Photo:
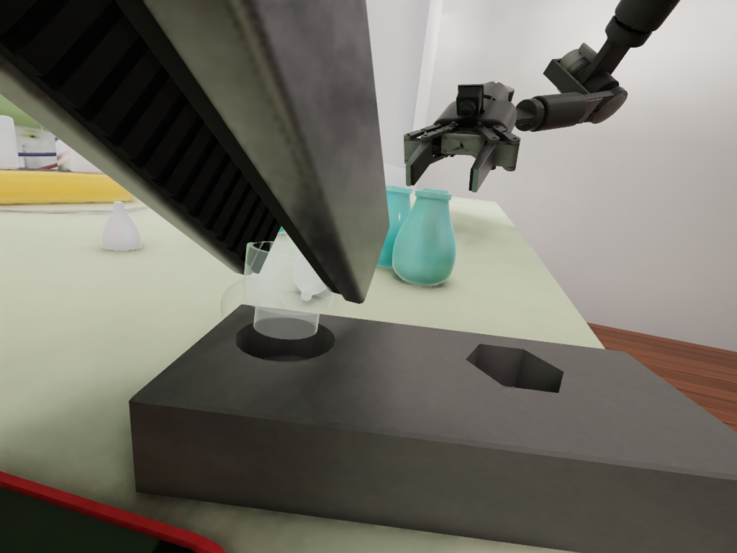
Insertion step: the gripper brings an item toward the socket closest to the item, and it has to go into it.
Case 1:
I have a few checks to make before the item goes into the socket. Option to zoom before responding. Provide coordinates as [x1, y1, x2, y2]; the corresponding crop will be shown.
[190, 240, 370, 420]
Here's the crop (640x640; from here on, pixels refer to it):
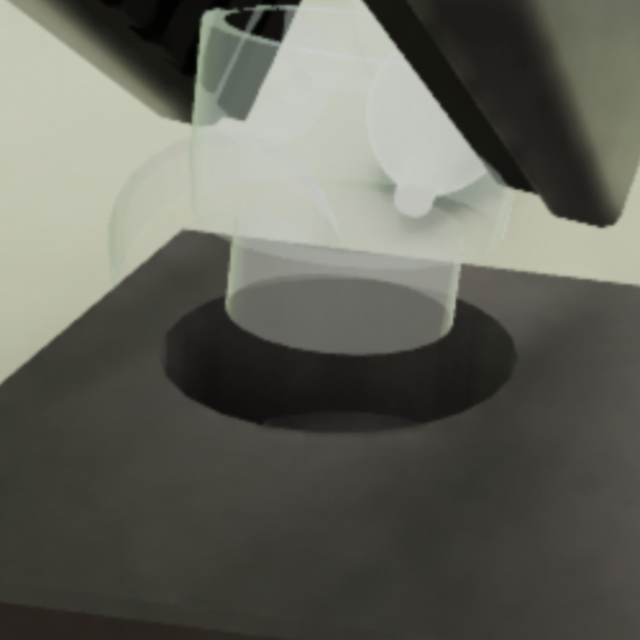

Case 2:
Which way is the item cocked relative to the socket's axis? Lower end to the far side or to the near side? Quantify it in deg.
near side, 4°

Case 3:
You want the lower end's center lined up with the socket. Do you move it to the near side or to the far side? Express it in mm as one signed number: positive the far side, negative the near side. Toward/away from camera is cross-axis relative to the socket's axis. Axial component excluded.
0

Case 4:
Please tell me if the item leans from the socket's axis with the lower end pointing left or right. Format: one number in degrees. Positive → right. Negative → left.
-3
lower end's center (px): x=341, y=311
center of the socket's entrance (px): x=344, y=345
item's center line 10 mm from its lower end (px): x=358, y=160
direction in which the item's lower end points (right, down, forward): [-0.15, 0.97, 0.19]
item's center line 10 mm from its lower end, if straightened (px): x=349, y=162
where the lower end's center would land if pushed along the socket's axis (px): x=339, y=346
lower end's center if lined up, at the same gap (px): x=346, y=310
